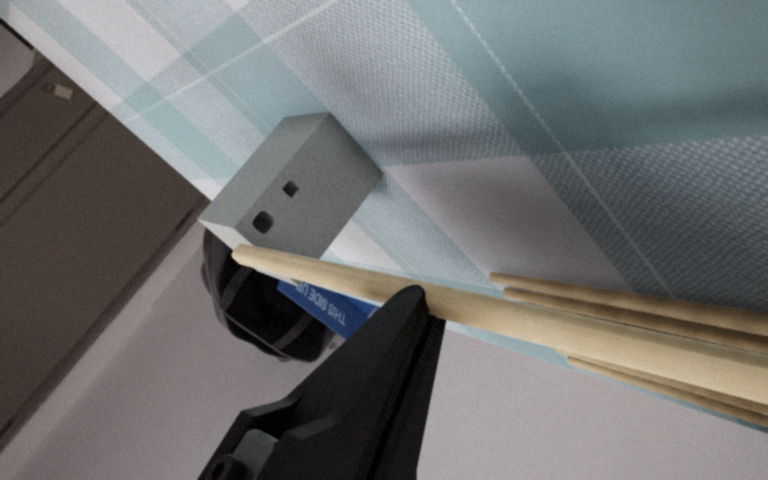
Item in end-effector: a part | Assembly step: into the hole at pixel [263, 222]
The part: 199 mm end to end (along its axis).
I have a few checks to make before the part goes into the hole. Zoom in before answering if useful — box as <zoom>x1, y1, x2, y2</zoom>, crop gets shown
<zoom>170, 160, 330, 320</zoom>
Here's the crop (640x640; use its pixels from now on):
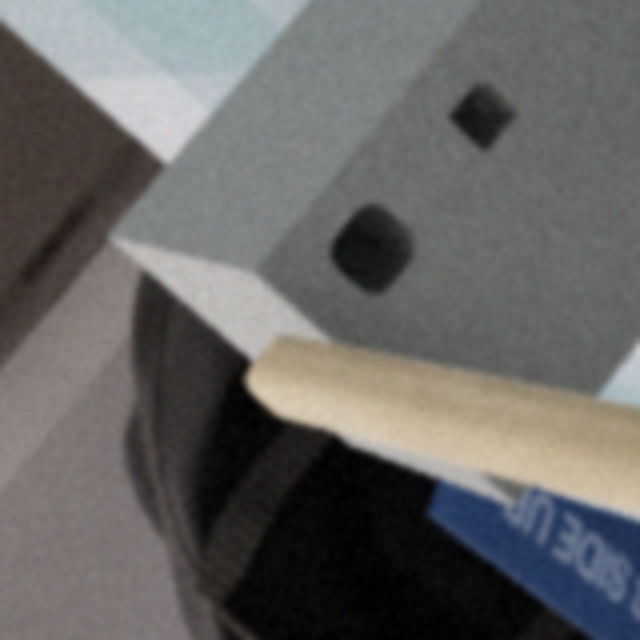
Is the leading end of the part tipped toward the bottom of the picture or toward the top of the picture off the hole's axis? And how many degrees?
2.1 deg down
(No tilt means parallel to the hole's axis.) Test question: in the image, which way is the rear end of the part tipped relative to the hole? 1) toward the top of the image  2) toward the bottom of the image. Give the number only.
1
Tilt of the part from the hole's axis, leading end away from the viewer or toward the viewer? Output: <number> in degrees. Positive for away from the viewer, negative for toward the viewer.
1.9
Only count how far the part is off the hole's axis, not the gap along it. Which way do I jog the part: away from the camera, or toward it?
away
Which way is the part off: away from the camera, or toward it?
toward
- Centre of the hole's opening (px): [373, 249]
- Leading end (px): [284, 375]
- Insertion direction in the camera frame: [-0.57, -0.11, 0.81]
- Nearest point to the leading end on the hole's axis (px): [430, 261]
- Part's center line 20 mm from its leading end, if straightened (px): [391, 411]
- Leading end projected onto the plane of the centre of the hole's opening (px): [232, 357]
